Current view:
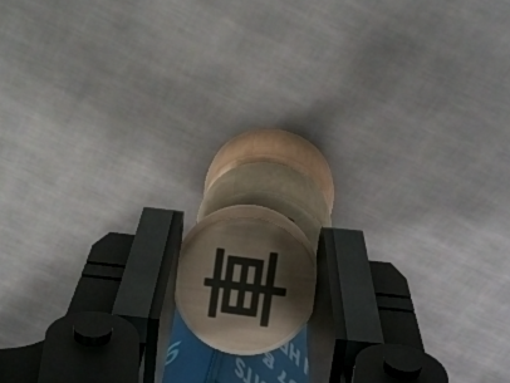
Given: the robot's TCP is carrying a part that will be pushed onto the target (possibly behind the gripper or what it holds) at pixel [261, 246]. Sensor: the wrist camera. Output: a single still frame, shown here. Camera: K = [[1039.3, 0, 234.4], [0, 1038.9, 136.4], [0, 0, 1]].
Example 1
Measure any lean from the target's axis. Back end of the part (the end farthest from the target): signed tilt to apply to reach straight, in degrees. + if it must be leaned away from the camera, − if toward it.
26°

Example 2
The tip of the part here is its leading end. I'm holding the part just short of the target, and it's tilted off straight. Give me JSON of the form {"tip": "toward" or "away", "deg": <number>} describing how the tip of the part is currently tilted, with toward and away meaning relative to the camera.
{"tip": "away", "deg": 26}

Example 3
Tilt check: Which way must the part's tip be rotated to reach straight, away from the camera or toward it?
The tip must be rotated 26° toward the camera.

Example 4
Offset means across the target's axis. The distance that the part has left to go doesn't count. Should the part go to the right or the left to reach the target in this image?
The right

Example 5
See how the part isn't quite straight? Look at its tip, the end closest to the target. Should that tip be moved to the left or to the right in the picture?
Right

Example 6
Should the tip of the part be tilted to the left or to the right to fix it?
The tip should be tilted to the right.

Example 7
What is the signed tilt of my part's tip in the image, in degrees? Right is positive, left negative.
-2°
